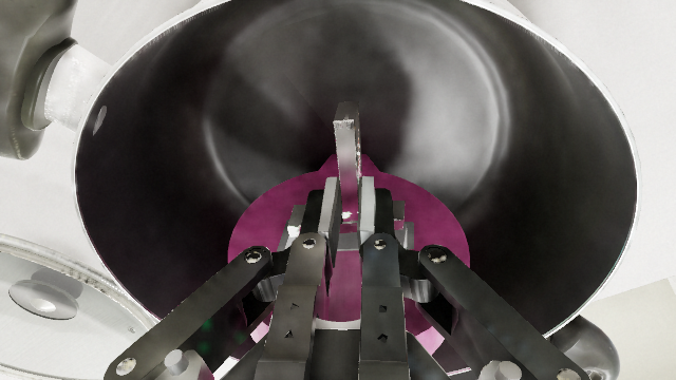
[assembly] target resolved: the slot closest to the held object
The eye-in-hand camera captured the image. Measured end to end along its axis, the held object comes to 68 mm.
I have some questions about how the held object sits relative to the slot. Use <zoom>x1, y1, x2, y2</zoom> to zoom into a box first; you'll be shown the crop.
<zoom>190, 70, 450, 330</zoom>
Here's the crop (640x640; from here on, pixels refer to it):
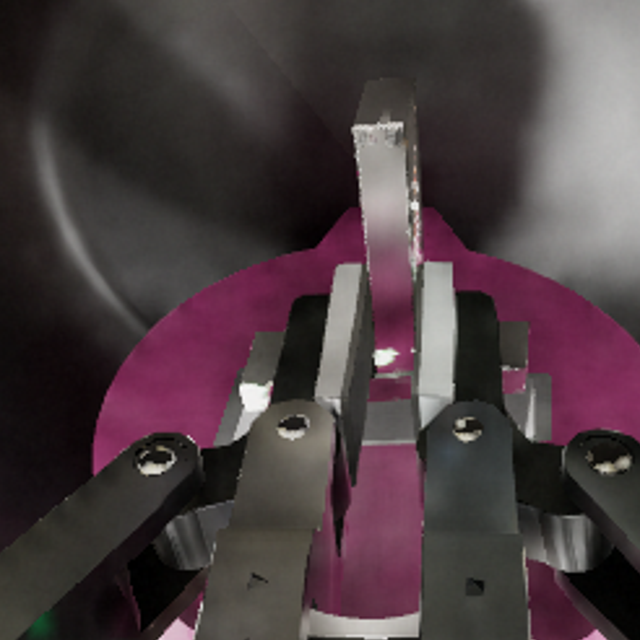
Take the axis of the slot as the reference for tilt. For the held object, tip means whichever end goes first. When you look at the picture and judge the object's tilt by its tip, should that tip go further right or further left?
The tip should go further left.
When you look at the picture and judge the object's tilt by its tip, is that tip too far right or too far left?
The tip is too far right.
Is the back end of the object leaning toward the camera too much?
Yes
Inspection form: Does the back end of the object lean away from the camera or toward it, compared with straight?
The back end leans 6° toward the camera.
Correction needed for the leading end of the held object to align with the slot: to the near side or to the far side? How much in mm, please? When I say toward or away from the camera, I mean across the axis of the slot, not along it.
Near side, 0.1 mm
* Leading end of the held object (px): (389, 379)
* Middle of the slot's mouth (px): (389, 409)
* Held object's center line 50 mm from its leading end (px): (367, 190)
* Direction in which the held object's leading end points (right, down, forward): [0.09, 0.70, 0.71]
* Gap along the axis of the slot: 8.8 mm
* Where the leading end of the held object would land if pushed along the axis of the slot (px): (388, 408)
